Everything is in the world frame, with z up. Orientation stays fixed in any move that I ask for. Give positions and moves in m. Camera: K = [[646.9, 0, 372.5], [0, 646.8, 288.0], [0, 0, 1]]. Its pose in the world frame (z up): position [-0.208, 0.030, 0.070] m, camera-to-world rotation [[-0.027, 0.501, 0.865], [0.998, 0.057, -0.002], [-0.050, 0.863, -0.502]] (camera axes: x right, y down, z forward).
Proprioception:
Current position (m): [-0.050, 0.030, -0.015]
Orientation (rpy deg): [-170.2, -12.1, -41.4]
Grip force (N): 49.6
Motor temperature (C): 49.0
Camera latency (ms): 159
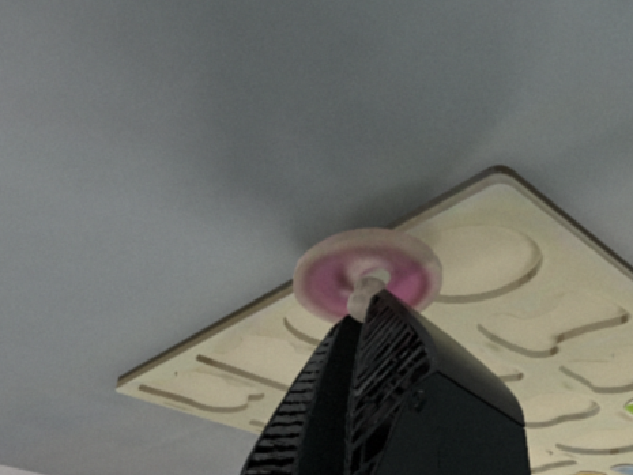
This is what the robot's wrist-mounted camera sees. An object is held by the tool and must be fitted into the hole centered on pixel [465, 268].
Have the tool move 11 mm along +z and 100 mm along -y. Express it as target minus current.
[0.000, -0.100, 0.011]

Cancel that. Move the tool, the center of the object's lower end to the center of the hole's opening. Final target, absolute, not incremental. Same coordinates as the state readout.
[-0.046, 0.059, -0.023]
